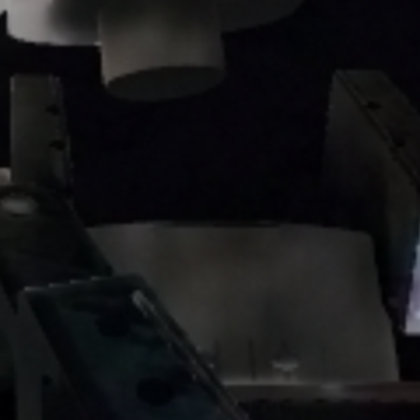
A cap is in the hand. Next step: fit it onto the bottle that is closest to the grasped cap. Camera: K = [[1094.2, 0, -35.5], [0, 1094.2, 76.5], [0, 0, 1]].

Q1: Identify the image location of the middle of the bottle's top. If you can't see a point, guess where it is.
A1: [165, 83]

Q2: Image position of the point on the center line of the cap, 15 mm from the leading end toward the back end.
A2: [214, 358]

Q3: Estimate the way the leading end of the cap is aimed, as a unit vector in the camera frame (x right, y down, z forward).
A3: [0.02, -0.91, 0.42]

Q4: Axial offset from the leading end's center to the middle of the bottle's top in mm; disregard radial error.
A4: 25.3 mm

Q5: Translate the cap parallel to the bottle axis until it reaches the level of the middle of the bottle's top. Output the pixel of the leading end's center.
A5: [183, 81]

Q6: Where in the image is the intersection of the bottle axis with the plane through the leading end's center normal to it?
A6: [187, 253]

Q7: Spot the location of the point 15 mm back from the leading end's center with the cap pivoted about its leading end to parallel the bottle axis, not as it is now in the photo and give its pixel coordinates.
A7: [221, 359]

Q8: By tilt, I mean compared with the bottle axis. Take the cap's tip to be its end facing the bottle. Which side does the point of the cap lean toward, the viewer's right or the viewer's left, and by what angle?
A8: The viewer's right, 3°

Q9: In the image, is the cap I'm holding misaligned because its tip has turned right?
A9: Yes

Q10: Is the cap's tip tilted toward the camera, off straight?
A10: No.

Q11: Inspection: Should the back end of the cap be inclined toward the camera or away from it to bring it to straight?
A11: The back end should be inclined 9° away from the camera.
